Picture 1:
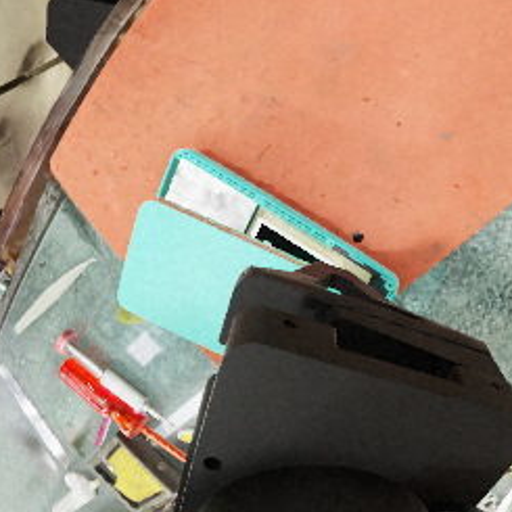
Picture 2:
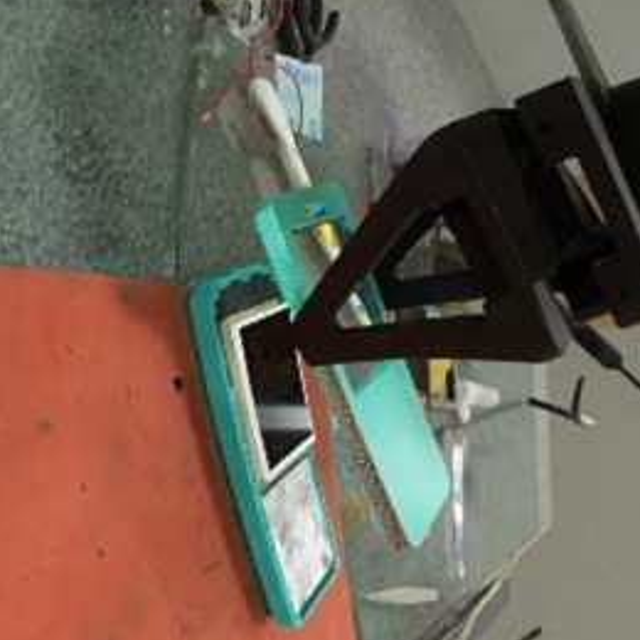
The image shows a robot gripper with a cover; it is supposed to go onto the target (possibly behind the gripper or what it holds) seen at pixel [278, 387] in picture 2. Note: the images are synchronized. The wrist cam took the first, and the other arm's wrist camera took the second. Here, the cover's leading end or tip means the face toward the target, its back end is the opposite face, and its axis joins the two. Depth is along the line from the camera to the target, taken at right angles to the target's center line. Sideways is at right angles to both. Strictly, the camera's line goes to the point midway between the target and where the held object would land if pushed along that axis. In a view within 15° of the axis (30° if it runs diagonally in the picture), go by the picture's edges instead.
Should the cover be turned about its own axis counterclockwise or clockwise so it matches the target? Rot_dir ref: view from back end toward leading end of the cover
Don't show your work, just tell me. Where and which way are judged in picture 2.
clockwise

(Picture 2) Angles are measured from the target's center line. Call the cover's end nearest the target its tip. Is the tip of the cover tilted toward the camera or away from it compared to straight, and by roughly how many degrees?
Away from the camera, 4°

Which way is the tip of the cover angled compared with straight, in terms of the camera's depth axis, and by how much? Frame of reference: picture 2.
Away from the camera, 4°

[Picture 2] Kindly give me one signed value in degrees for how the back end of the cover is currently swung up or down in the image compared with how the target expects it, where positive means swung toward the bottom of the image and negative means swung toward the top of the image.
-10°

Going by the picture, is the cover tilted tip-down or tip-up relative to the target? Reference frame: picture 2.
tip-down

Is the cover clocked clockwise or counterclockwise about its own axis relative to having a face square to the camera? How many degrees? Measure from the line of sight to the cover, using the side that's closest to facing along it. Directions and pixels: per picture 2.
counterclockwise, 10 degrees
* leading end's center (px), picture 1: (266, 304)
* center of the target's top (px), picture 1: (288, 284)
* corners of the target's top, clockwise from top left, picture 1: (258, 217), (360, 282), (317, 349), (224, 287)
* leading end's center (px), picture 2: (349, 373)
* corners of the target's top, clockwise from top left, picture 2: (234, 324), (290, 301), (316, 440), (270, 481)
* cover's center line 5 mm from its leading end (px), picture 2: (362, 368)
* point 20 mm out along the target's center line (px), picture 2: (331, 376)
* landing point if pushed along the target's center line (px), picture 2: (277, 387)
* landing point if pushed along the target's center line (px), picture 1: (289, 283)
